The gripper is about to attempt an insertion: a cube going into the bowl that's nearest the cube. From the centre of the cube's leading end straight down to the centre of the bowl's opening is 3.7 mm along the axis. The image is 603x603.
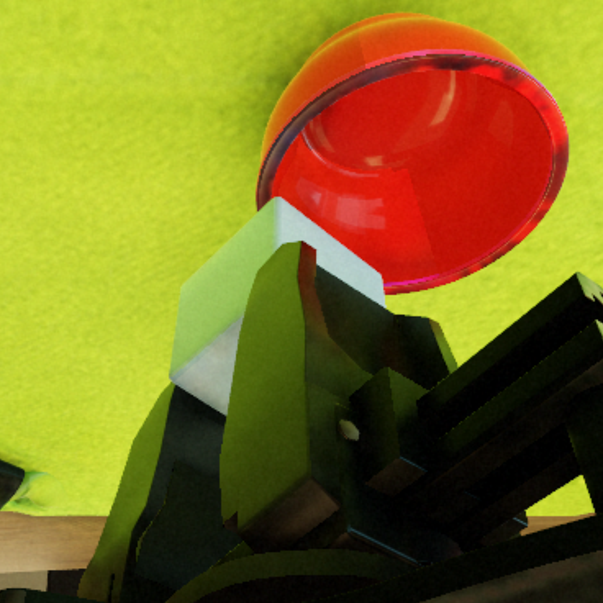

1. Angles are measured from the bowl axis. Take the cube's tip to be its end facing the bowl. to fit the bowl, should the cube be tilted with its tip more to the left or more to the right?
left
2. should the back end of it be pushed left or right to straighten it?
right
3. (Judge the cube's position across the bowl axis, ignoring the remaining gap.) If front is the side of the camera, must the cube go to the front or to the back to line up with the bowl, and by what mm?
To the front, 9 mm.
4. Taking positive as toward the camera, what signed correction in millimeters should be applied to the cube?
+9 mm
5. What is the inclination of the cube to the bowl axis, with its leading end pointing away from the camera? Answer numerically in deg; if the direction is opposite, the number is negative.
10
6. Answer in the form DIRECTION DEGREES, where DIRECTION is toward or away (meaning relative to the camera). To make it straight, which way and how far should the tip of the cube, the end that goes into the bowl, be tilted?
toward 10
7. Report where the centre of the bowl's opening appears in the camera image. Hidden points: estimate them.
(409, 191)
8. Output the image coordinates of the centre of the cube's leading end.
(279, 279)
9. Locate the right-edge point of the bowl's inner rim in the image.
(553, 160)
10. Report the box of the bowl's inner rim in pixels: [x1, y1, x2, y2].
[271, 71, 553, 286]
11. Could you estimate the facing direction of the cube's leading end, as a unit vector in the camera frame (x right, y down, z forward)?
[0.09, -0.67, 0.74]
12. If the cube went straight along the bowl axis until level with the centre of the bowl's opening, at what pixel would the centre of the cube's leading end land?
(277, 263)
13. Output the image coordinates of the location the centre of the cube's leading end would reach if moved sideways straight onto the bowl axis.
(413, 208)
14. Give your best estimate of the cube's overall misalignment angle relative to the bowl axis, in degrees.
11°
